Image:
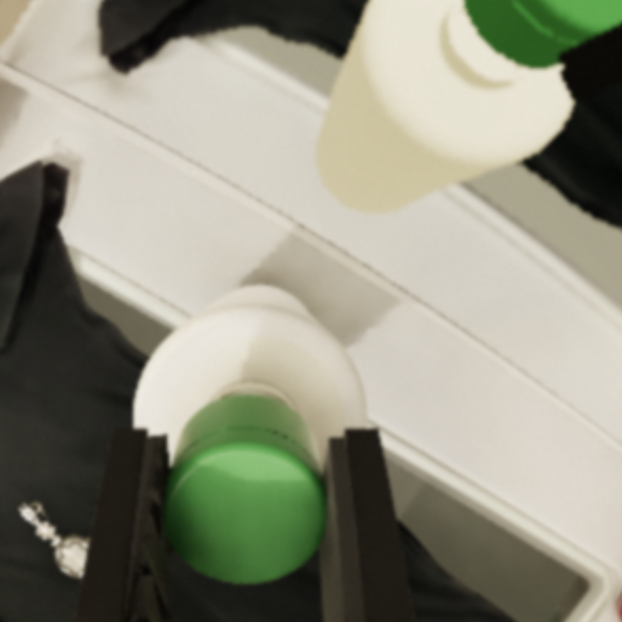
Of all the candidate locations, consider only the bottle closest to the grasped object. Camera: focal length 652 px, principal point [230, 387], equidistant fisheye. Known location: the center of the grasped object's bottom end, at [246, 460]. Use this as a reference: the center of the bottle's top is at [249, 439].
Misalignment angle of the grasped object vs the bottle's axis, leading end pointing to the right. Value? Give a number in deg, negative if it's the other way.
-1.1

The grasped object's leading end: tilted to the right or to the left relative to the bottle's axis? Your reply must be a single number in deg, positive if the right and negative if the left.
-1.1

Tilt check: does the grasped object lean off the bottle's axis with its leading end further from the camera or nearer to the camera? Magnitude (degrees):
Nearer, 10.1°

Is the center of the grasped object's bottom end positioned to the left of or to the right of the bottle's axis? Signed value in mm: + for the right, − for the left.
0
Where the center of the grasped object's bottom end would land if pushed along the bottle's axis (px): [248, 438]
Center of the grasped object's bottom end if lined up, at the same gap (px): [248, 460]
